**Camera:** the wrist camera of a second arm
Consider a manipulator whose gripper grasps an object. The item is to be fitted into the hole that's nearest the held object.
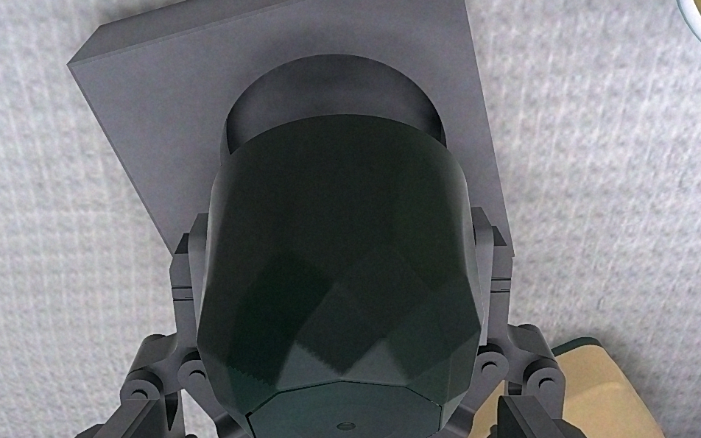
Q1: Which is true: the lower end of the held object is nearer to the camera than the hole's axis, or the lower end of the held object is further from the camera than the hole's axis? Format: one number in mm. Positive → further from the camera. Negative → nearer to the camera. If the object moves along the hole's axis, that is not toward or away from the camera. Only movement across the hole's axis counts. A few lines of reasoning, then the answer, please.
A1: Leading end at (340, 205), hole at (334, 160)
Gap along the axis ≈ 31.7 mm
Pushed straight in, it lands at (340, 152)
Its miss has a component of 8.1 px nearer to the camera
Scale that way ≈ 2.53 px/mm
Offset = 8.1 / 2.53 = 3.2 mm
Answer: -3.2

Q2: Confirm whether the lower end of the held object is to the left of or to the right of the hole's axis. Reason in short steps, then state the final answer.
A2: Leading end at (340, 205), hole at (334, 160)
Gap along the axis ≈ 31.7 mm
Pushed straight in, it lands at (340, 152)
Its miss has a component of 6.3 px to the right
Scale that way ≈ 2.94 px/mm
Offset = 6.3 / 2.94 = 2.1 mm
Answer: right

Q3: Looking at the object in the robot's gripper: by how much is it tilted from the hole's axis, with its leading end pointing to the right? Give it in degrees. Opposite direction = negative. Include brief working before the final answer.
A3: Leading end at (340, 205)
50 mm back along its center line: (343, 361)
If it were straight, that would be at (340, 327)
The difference has a component of 3.3 px to the right
At about 4.11 px/mm, that's 3.3 / 4.11 = 0.8 mm
Its tail end leans asin(0.8 / 50) = 1° that way, so its leading end points to the left
Answer: -1

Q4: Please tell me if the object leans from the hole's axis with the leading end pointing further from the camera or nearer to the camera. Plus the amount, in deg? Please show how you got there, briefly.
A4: If it were straight, the object would be seen about 35° from end-on
It's seen about 51° from end-on
Its tail end leans 51 - 35 = 16° further from the camera, so its leading end points nearer to the camera
Answer: nearer, 16°
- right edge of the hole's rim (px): (447, 161)
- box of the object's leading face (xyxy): [211, 113, 467, 276]
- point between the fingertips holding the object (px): (341, 216)
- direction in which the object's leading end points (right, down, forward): [-0.02, -0.75, 0.66]
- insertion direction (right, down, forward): [-0.01, -0.54, 0.84]
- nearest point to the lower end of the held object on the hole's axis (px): (333, 214)
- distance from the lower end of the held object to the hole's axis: 3.8 mm
